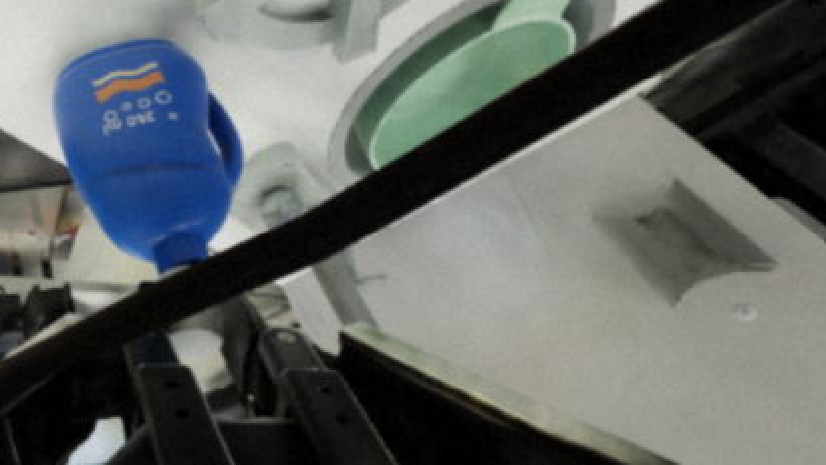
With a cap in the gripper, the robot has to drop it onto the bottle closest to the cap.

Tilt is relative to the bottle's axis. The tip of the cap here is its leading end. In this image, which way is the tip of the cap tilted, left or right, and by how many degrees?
Right, 11 degrees
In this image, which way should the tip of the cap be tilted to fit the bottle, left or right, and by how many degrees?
Left, 11 degrees
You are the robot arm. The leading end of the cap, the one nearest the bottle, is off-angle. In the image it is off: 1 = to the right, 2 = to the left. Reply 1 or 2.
1
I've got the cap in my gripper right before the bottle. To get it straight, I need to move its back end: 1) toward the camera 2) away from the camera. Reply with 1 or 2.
2
